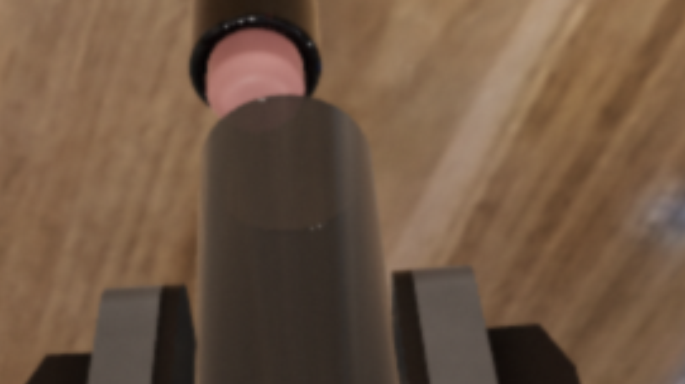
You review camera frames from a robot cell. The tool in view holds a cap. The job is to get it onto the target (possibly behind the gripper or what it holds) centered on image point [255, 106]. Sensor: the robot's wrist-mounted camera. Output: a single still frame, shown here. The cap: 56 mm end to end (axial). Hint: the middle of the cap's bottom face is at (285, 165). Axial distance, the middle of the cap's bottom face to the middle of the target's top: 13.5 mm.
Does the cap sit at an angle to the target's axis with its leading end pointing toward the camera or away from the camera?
Away
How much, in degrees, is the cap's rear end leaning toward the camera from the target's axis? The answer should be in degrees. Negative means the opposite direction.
4
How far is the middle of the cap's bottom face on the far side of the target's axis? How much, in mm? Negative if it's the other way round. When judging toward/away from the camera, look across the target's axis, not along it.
-2.2
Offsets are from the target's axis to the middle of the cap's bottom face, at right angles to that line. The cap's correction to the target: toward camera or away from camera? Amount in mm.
Away from camera, 2.2 mm.
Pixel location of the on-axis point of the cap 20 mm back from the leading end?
(291, 289)
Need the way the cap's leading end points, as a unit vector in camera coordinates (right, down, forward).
[-0.02, -0.60, 0.80]
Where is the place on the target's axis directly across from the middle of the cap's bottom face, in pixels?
(257, 182)
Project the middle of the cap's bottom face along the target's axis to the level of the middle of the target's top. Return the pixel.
(282, 90)
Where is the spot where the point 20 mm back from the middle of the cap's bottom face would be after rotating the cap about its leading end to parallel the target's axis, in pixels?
(290, 298)
